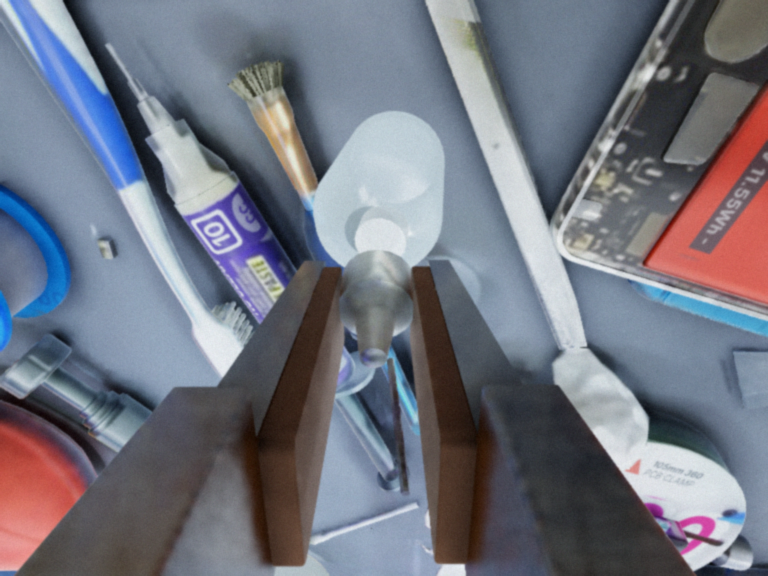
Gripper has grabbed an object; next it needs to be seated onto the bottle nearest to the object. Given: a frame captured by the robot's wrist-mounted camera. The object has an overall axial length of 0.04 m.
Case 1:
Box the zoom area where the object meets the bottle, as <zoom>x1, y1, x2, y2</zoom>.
<zoom>240, 160, 540, 460</zoom>
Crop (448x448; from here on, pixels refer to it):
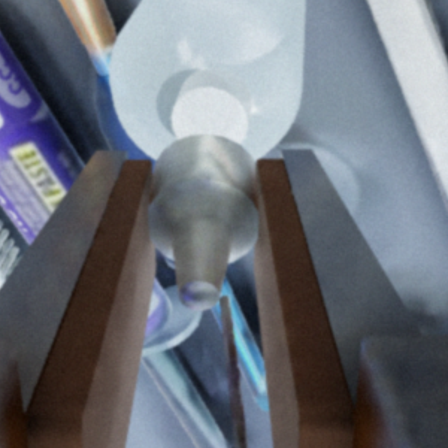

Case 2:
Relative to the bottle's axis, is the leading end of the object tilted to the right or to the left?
Left

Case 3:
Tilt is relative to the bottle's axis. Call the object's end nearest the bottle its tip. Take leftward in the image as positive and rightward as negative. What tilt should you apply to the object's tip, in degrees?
-6°

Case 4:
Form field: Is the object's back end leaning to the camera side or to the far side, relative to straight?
The back end leans 3° to the far side.

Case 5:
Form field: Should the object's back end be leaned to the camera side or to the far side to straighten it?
The back end should be leaned 3° to the camera side.

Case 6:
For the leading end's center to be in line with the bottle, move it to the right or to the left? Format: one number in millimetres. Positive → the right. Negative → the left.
-1

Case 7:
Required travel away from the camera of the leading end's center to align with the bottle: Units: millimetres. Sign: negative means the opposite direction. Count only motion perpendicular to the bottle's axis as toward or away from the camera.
-5

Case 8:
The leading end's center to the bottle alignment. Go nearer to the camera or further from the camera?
Nearer
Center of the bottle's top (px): (209, 122)
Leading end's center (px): (205, 178)
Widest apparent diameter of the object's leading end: 105 px
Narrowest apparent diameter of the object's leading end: 85 px
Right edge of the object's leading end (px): (257, 188)
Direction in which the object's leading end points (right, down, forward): [0.02, -0.60, 0.80]
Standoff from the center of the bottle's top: 5 mm
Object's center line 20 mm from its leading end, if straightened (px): (180, 285)
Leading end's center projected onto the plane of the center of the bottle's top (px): (210, 157)
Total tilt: 7 degrees
